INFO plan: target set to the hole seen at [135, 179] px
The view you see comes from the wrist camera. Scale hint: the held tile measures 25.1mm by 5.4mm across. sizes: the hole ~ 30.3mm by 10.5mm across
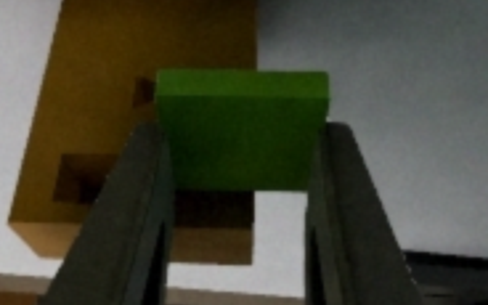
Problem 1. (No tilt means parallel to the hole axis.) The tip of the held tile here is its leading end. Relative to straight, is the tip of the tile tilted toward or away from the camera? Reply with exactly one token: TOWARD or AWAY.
TOWARD
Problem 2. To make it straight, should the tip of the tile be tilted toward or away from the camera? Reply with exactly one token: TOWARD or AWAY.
AWAY
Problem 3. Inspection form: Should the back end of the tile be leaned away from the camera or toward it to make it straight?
The back end should be leaned 7° toward the camera.
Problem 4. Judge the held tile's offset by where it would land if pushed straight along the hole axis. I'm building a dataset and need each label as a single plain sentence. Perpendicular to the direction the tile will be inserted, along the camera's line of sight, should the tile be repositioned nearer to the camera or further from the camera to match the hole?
It should be repositioned further from the camera.
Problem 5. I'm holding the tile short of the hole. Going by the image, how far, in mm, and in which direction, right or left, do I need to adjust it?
19 mm, left
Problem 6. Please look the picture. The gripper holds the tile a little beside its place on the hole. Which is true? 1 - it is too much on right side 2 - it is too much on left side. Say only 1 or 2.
1
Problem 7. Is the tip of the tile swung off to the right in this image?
No.
